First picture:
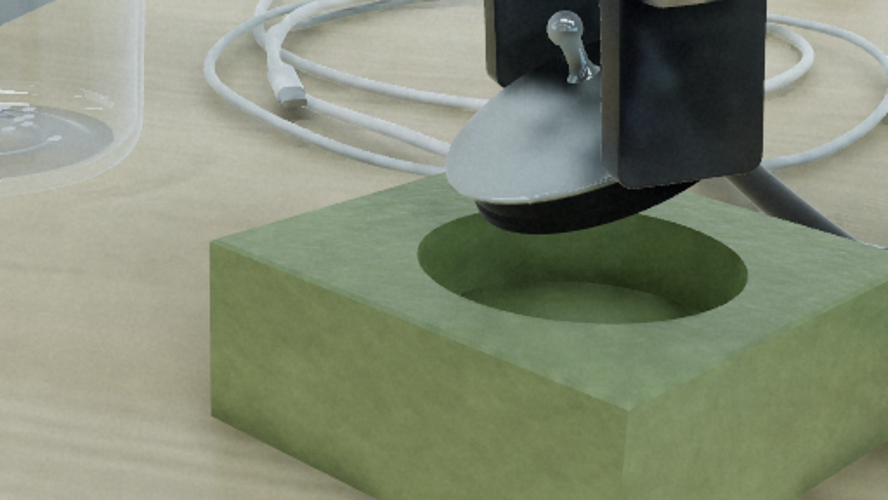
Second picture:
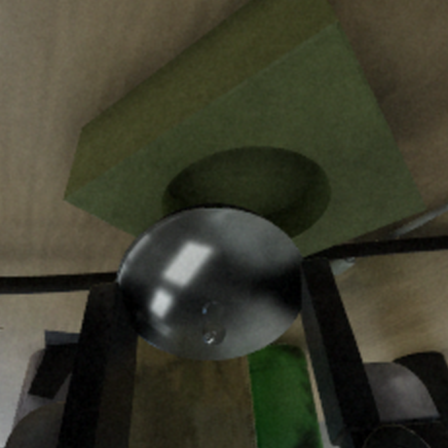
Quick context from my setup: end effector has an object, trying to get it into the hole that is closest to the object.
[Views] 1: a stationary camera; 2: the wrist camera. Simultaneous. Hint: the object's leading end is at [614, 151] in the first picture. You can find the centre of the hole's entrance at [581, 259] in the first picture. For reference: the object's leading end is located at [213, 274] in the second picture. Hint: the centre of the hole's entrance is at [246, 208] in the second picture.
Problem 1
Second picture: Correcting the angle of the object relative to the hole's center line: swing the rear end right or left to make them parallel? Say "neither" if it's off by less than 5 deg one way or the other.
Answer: neither

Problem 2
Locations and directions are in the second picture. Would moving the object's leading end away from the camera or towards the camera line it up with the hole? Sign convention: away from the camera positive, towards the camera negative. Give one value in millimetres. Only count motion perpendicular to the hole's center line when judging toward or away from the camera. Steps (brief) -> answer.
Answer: The second picture: leading end at [213, 274], hole at [246, 208]
The first picture: leading end at [614, 151], hole at [581, 259]
Let g be the gap along the axis, d the offset away from the second picture's camera, and s the offset to the right in the second picture
s ≈ -12.3 mm
In the second picture it looks 17.3 mm out along the axis: 0.81 g + 0.59 d + 0.04 s = 17.3
In the first picture it looks 3.8 mm across the axis (right is positive): 0.93 d - 0.36 s = 3.8
Solving: g = 22.5 mm, d = -0.7 mm
Answer: 0.7

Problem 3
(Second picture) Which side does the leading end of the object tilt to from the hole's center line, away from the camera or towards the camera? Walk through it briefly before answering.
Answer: If it were straight, the object would be seen about 63° from end-on
It's seen about 38° from end-on
Its rear end leans 63 - 38 = 25° towards the camera, so its leading end points away from the camera
Answer: Away

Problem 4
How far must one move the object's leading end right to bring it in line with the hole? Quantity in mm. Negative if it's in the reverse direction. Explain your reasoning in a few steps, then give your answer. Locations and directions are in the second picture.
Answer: Leading end at [213, 274], hole at [246, 208]
Gap along the axis ≈ 22.5 mm
Pushed straight in, it lands at [209, 210]
Its miss has a component of 37.8 px left
Scale that way ≈ 3.07 px/mm
Offset = 37.8 / 3.07 = 12.3 mm
Answer: 12.3
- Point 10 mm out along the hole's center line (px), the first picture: [585, 202]
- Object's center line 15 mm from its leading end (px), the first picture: [580, 68]
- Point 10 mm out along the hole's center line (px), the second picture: [250, 234]
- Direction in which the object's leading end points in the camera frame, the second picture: [-0.06, -0.43, 0.90]
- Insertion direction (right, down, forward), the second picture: [-0.09, -0.78, 0.63]
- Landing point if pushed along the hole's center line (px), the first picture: [603, 286]
